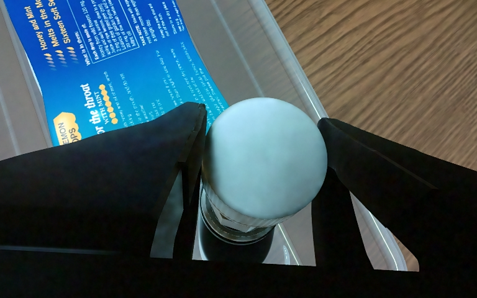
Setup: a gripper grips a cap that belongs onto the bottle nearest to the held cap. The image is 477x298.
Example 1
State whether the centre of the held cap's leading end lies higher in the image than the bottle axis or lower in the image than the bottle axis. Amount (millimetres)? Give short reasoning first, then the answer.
Lower end at (257, 170), bottle at (246, 190)
Gap along the axis ≈ 29.4 mm
Pushed straight on, it lands at (246, 195)
Its miss has a component of 4.8 px toward the bottom of the picture
Scale that way ≈ 2.95 px/mm
Offset = 4.8 / 2.95 = 1.6 mm
So: Lower, 1.6 mm
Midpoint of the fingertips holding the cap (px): (259, 129)
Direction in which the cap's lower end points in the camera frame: [-0.08, 0.28, 0.96]
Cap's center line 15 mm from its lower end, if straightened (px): (265, 152)
